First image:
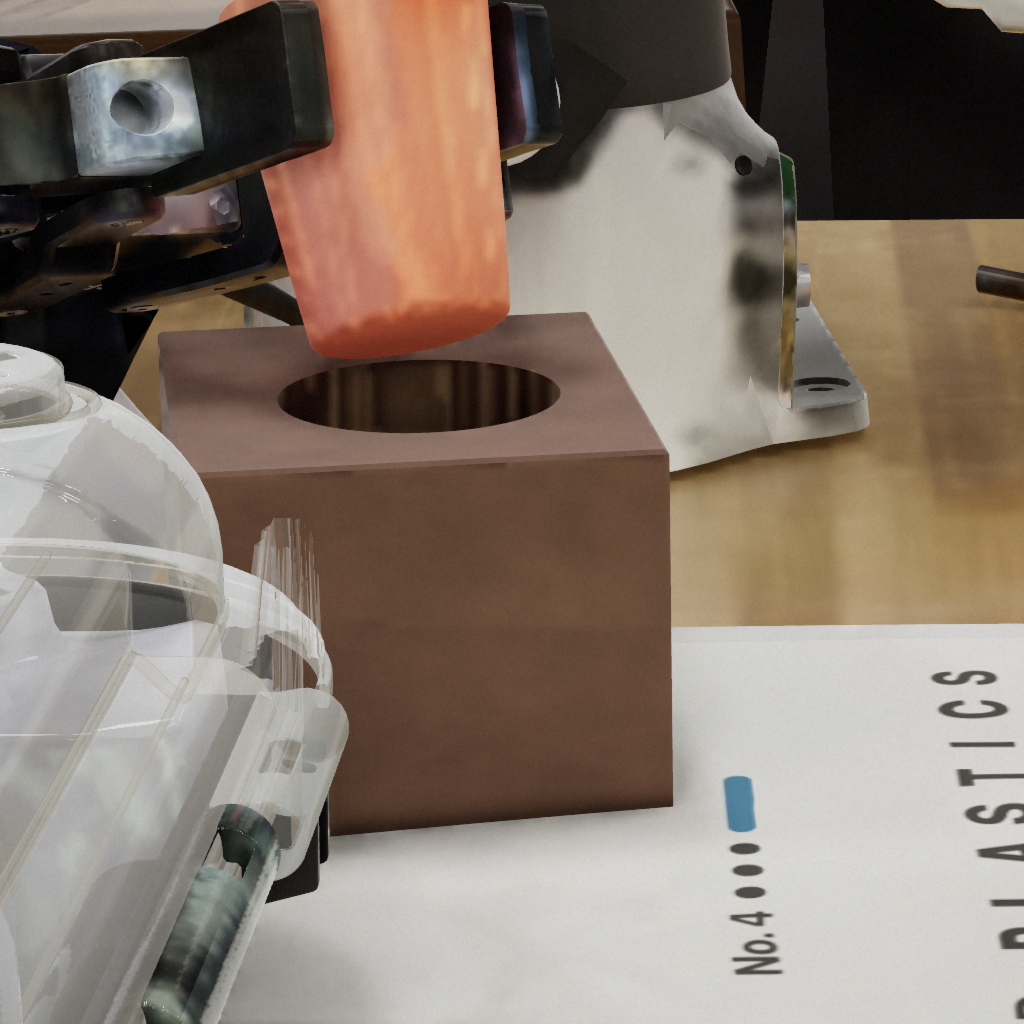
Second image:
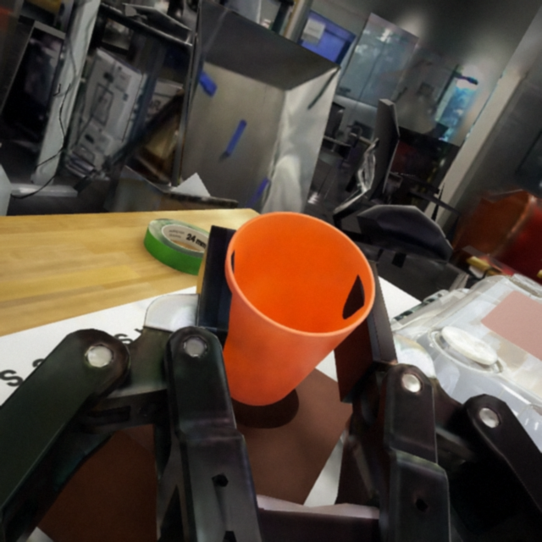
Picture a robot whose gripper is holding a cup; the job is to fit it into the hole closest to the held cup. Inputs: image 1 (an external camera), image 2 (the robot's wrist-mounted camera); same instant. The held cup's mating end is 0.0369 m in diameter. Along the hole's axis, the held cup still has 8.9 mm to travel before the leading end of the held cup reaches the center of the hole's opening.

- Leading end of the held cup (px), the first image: [411, 335]
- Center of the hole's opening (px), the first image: [419, 395]
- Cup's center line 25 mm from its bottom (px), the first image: [382, 171]
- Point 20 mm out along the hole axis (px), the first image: [415, 262]
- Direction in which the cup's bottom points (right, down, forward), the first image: [0.18, 0.97, -0.15]
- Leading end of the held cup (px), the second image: [254, 364]
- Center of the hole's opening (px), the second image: [243, 382]
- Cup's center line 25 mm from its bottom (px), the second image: [274, 324]
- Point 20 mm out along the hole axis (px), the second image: [265, 336]
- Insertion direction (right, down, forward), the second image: [-0.39, 0.84, 0.37]
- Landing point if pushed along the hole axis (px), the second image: [244, 384]
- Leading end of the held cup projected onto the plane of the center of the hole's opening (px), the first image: [413, 394]
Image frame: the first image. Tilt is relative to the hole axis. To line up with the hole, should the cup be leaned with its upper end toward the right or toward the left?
Its upper end should be leaned toward the right.
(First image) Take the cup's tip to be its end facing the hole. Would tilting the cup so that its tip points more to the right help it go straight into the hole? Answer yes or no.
no
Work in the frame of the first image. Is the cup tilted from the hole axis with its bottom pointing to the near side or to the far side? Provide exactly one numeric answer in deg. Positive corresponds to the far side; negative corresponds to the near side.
-25
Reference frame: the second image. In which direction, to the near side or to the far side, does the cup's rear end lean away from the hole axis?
Near side
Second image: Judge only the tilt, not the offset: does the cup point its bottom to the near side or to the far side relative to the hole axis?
Far side
